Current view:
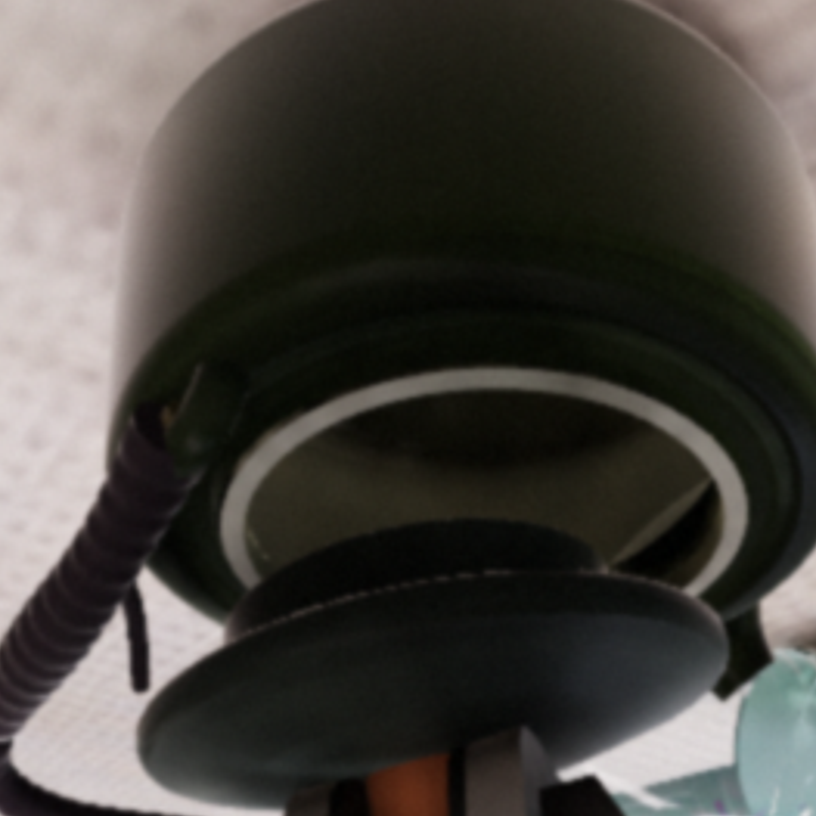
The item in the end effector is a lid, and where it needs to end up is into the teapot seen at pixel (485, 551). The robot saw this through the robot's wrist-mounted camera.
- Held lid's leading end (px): (417, 619)
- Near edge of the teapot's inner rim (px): (493, 388)
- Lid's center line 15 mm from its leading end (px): (442, 751)
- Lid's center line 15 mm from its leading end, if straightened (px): (418, 751)
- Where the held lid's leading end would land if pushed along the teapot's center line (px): (417, 553)
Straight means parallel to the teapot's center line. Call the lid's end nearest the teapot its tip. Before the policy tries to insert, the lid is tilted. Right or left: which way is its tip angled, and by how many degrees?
Left, 9.2 degrees
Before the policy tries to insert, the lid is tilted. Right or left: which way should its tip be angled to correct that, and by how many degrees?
Right, 9.2 degrees
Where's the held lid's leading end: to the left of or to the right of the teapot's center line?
Left
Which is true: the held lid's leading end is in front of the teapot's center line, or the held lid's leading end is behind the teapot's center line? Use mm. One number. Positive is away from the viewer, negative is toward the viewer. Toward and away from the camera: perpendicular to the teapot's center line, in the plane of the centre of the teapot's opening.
0
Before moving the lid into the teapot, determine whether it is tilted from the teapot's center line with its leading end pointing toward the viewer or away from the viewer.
Toward
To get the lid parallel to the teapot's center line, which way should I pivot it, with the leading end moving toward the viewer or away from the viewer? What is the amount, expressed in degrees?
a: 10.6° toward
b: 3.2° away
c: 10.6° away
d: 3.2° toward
b
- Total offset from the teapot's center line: 8 mm
